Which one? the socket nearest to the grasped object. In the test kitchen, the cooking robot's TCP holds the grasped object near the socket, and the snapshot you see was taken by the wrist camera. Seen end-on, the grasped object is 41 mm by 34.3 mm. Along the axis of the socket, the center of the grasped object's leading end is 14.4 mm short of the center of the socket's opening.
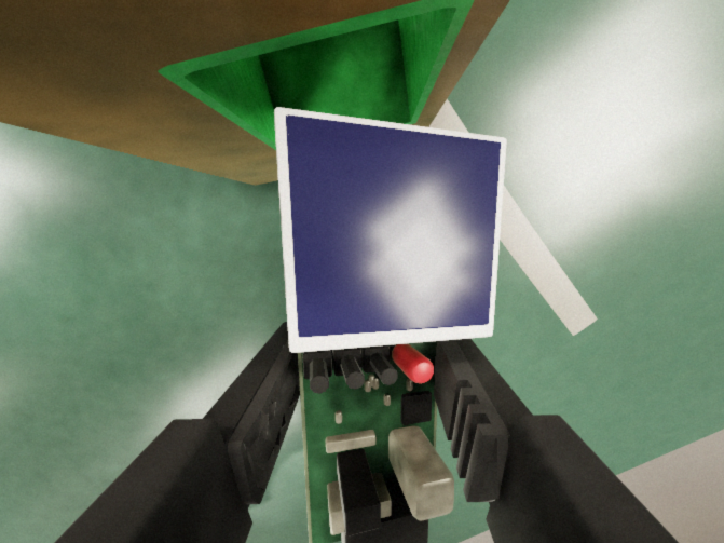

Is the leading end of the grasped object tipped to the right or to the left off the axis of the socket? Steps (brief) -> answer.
Leading end at (371, 173)
50 mm back along its center line: (373, 391)
If it were straight, that would be at (405, 369)
The difference has a component of 34.7 px to the left
At about 3.78 px/mm, that's 34.7 / 3.78 = 9.2 mm
Its tail end leans asin(9.2 / 50) = 11° that way, so its leading end points to the right
So: Right
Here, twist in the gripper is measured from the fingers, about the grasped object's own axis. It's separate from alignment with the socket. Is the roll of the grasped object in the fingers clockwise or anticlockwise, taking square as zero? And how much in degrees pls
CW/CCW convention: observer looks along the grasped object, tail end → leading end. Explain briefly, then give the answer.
Across its leading end, its midline runs from (286, 166) to (443, 179)
Square in the fingers, that would run from (290, 174) to (451, 173)
So it's rolled about 14° clockwise
So: 14 deg clockwise
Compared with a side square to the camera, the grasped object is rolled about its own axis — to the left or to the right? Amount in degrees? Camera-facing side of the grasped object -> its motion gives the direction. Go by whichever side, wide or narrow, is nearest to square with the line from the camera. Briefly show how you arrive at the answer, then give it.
Across its leading end, its midline runs from (286, 166) to (443, 179)
Square to the camera, that would run from (290, 173) to (451, 173)
So it's rolled about 13° to the right
So: 13 deg right
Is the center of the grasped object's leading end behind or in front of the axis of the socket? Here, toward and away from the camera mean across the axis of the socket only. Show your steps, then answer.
Leading end at (371, 173), socket at (336, 107)
Gap along the axis ≈ 14.4 mm
Pushed straight in, it lands at (356, 91)
Its miss has a component of 10.7 px toward the viewer
Scale that way ≈ 2.11 px/mm
Offset = 10.7 / 2.11 = 5.1 mm
So: In front
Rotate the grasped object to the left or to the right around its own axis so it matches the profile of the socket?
Left
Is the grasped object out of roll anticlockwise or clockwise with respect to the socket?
Clockwise
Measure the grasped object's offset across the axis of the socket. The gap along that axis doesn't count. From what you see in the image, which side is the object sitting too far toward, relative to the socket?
The right
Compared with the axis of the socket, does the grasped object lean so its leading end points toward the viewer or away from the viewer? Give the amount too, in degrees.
11 deg away
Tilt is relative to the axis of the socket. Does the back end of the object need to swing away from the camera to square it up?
Yes
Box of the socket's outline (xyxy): [180, 4, 458, 150]
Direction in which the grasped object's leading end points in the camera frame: [-0.01, -0.99, -0.16]
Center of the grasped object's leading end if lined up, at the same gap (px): (351, 181)
